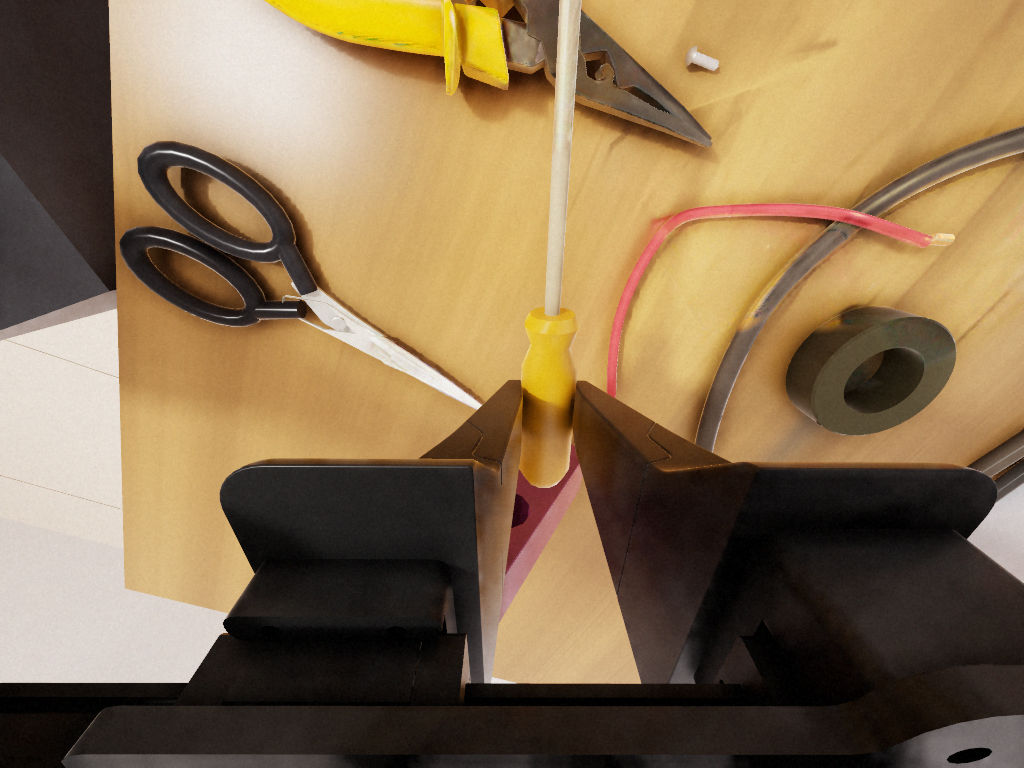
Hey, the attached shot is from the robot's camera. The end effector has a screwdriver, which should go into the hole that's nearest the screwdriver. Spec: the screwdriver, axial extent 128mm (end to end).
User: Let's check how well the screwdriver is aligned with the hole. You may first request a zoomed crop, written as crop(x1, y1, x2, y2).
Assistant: crop(390, 280, 740, 630)
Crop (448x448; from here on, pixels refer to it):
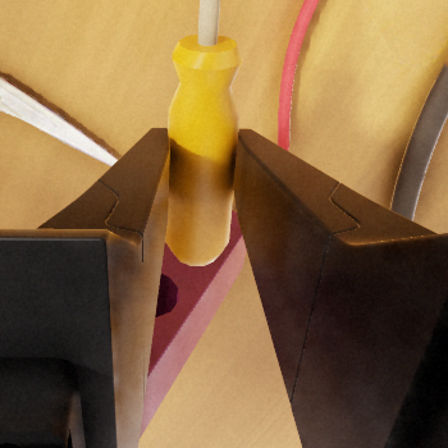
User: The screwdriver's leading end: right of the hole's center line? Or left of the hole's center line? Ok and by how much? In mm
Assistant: right, 12 mm
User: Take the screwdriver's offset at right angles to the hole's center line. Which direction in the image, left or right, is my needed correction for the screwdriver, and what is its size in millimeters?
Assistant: Left, 12 mm
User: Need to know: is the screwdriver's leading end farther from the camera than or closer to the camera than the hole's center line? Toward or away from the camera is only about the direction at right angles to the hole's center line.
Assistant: closer
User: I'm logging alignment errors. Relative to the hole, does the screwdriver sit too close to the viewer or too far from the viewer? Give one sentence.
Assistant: It sits too close to the viewer.
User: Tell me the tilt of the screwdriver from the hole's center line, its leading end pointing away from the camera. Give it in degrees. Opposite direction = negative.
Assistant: +3
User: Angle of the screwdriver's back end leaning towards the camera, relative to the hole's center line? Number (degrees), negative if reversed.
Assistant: +3
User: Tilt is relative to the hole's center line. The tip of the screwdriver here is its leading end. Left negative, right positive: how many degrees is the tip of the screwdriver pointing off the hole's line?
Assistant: 4°
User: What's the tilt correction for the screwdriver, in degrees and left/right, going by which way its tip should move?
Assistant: 4° left
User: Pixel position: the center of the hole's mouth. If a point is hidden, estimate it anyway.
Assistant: (147, 292)
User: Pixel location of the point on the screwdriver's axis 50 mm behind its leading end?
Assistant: (205, 79)
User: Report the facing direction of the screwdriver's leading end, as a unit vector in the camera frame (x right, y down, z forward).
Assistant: [0.00, 0.87, 0.49]
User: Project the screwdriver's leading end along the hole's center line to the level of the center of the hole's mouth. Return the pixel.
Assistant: (185, 314)
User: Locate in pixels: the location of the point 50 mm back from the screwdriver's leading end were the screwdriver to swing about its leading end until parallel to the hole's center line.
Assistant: (223, 75)
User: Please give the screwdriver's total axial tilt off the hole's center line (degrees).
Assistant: 6°
